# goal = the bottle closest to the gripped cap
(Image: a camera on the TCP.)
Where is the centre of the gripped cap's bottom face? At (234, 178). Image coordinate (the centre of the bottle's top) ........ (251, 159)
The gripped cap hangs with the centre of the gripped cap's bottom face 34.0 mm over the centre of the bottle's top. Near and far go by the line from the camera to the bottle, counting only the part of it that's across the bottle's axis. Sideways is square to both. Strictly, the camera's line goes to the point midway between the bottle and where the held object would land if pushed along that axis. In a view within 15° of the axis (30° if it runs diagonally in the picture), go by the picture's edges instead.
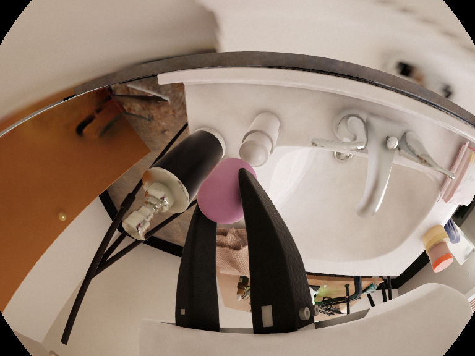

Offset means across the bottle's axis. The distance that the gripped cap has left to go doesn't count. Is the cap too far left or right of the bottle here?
left
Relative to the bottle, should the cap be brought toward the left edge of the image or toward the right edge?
It should be brought toward the right edge.
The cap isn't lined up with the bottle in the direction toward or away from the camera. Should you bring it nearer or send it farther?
Nearer
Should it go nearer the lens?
Yes
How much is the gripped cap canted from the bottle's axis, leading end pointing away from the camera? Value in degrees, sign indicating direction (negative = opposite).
+5.5
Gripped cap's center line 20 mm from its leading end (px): (227, 191)
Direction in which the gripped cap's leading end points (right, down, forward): [0.25, -0.47, 0.84]
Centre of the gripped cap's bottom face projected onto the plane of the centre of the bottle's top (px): (245, 158)
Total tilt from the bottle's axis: 5.6°
